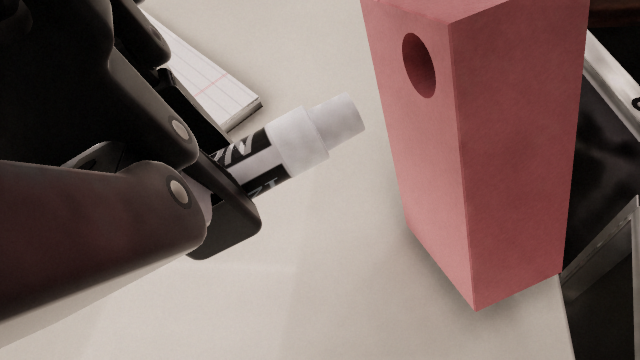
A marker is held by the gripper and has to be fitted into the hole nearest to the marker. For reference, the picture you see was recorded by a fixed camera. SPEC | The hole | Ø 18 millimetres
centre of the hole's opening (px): (418, 66)
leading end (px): (355, 111)
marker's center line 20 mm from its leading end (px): (292, 144)
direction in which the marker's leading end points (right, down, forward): [0.88, -0.47, -0.04]
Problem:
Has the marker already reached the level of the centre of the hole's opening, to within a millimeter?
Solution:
no
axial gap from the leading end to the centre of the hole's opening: 19 mm
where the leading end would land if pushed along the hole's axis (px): (416, 86)
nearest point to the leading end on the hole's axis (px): (353, 92)
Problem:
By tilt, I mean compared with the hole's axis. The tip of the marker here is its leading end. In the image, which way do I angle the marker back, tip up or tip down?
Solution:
Tip down
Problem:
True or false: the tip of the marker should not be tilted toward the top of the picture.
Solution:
True
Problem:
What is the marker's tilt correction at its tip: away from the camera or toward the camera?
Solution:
The tip needs 6° away from the camera.
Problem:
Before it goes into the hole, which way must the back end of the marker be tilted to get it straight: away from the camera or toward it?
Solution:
The back end must be tilted 6° toward the camera.
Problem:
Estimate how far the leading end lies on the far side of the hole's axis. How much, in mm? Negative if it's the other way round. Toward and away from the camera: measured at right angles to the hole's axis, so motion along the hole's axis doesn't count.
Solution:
6
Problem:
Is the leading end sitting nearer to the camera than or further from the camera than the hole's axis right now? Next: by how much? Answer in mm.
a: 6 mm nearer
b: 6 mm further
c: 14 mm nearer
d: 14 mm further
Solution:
b
